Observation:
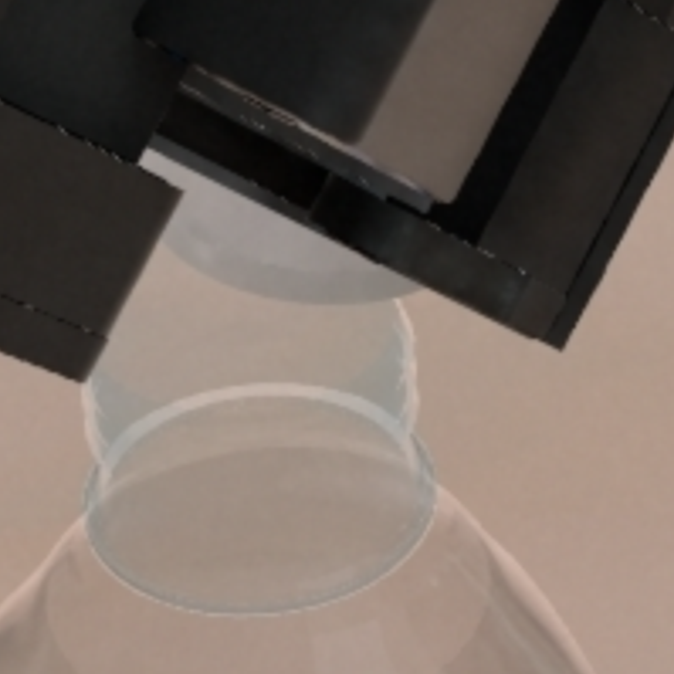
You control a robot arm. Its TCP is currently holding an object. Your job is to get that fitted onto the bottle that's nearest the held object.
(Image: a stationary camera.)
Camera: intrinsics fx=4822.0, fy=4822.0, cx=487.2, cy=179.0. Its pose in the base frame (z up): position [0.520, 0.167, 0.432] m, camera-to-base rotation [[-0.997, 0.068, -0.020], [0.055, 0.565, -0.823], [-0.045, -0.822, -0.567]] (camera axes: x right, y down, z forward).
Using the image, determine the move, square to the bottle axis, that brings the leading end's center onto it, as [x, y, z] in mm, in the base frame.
[7.1, -6.1, 0.0]
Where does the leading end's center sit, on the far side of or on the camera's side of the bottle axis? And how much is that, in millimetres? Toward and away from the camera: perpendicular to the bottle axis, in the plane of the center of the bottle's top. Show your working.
Leading end at [320, 184], bottle at [244, 337]
Gap along the axis ≈ 18.5 mm
Pushed straight on, it lands at [335, 377]
Its miss has a component of 47.2 px towards the camera
Scale that way ≈ 7.5 px/mm
Offset = 47.2 / 7.5 = 6.3 mm
Answer: Camera's side, 6.3 mm
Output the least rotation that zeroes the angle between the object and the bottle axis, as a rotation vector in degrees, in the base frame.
[5, 7, 0]
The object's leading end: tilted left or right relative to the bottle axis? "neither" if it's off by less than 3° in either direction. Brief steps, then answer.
Leading end at [320, 184]
10 mm back along its center line: [328, 81]
If it were straight, that would be at [312, 76]
The difference has a component of 15.1 px right
At about 13.27 px/mm, that's 15.1 / 13.27 = 1.1 mm
Its upper end leans asin(1.1 / 10) = 6° that way, so its leading end points left
Answer: Left
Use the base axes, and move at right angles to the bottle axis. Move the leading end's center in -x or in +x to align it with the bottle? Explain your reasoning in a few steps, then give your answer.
Move right ≈ -6.9 mm, along [-1.00, -0.03, 0.00]
Move away from the camera ≈ 6.3 mm, along [0.03, -1.00, 0.00]
x: -6.9 × -1.0 + 6.3 × 0.03 = 7.1 mm
Answer: +x
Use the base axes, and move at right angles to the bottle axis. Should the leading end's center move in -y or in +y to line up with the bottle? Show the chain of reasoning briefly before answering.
Move right ≈ -6.9 mm, along [-1.00, -0.03, 0.00]
Move away from the camera ≈ 6.3 mm, along [0.03, -1.00, 0.00]
y: -6.9 × -0.03 + 6.3 × -1.0 = -6.1 mm
Answer: -y
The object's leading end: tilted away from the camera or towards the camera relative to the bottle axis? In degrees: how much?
Away, 5°
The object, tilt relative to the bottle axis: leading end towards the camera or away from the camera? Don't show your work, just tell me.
Away
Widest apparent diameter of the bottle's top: 335 px
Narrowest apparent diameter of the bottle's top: 196 px
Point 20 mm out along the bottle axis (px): [226, 130]
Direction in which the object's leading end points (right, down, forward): [-0.08, 0.78, 0.63]
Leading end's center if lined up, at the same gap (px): [227, 146]
